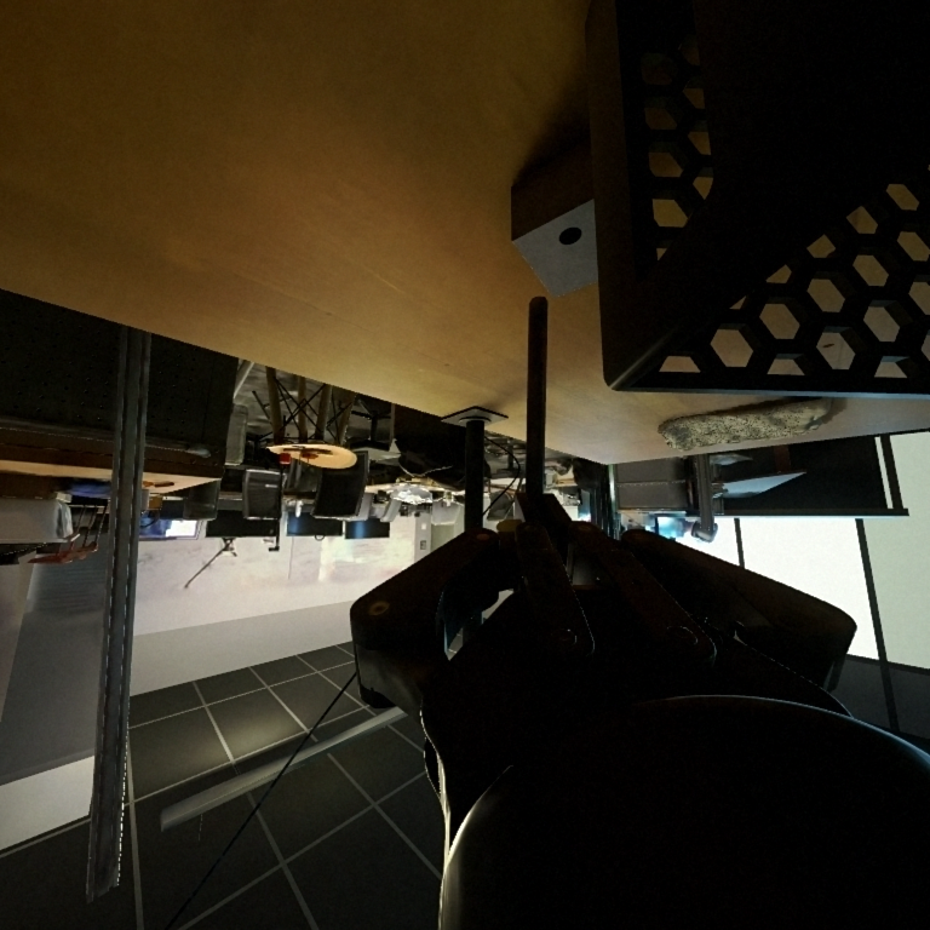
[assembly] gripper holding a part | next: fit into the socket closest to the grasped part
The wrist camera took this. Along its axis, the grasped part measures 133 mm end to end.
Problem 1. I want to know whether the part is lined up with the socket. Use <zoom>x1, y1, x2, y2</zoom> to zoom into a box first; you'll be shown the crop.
<zoom>470, 180, 650, 360</zoom>
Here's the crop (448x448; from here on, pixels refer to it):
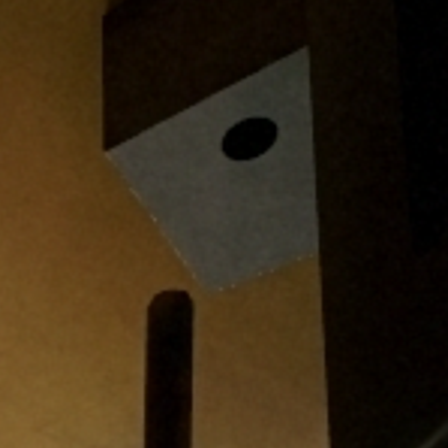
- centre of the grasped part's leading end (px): x=170, y=296
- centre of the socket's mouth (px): x=249, y=139
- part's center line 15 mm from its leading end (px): x=169, y=374
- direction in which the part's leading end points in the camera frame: [0.01, -1.00, -0.04]
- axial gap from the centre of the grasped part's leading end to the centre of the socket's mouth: 32.8 mm
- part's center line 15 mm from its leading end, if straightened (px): x=172, y=367
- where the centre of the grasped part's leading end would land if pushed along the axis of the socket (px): x=167, y=149
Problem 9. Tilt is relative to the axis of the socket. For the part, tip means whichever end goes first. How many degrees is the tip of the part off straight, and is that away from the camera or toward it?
11°, toward the camera
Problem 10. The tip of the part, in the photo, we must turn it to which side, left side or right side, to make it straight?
left
